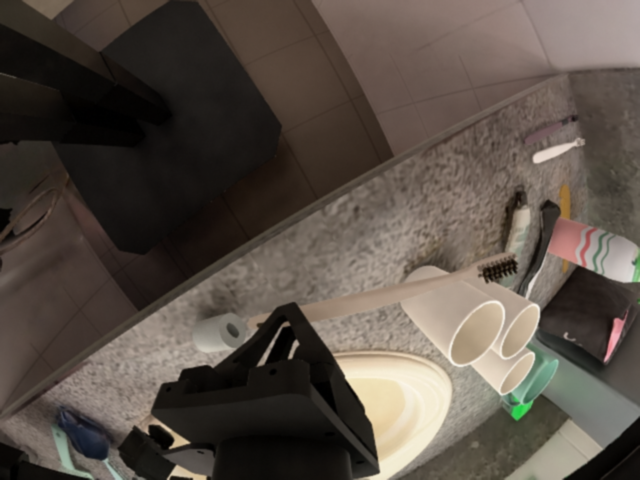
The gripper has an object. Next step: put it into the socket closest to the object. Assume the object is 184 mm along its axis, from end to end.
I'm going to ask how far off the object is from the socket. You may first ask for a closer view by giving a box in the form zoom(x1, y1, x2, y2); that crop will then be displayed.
zoom(200, 280, 300, 380)
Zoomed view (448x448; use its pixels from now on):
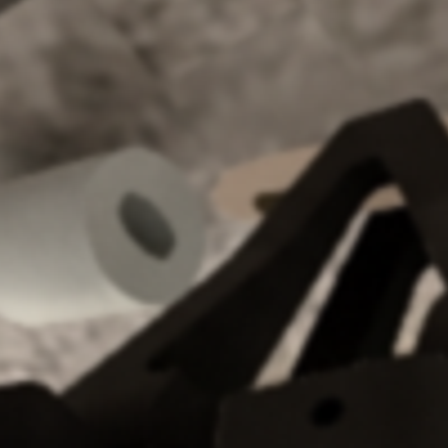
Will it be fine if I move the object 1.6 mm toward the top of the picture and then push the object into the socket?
Not yet. That move goes the wrong way. Tilt the object's tail end 4 degrees toward the top of the picture and 10 degrees to the near side, pivoting on its leading end. Shift the object 1.6 mm toward the bottom of the picture. Then slide it straight in.
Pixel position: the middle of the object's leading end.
(219, 199)
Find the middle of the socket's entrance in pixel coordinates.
(147, 226)
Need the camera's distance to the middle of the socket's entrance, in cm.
21.9 cm
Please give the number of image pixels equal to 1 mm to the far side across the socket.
4.2
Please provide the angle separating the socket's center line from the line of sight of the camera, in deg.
42
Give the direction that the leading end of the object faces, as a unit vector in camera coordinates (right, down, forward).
[-0.92, 0.28, 0.28]
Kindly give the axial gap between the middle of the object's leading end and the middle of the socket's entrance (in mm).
19.1
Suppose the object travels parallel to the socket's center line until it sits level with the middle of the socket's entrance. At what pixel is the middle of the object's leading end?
(143, 217)
